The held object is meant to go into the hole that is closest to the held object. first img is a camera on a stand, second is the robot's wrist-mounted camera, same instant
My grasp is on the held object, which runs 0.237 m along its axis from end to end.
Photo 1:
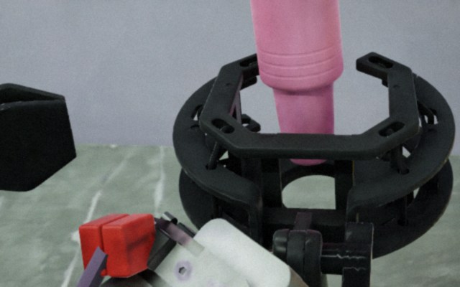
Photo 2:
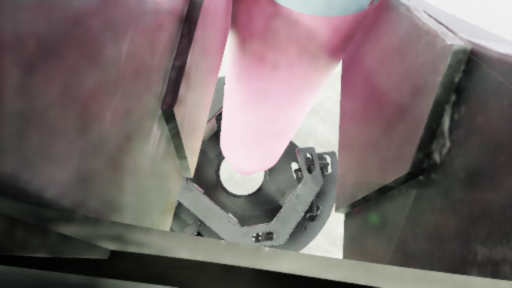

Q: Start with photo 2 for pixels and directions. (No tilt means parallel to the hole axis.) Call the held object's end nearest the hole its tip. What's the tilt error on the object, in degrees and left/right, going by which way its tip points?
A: 2.3° left
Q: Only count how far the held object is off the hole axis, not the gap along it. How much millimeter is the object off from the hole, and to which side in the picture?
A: 1.5 mm to the right
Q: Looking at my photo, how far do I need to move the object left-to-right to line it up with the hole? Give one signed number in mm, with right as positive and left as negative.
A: -1.5 mm
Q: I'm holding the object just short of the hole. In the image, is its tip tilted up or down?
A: Down
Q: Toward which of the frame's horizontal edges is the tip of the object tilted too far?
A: Toward the bottom edge
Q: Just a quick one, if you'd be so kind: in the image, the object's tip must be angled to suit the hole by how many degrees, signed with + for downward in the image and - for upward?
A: -10.0°
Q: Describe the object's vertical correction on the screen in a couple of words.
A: Move it down
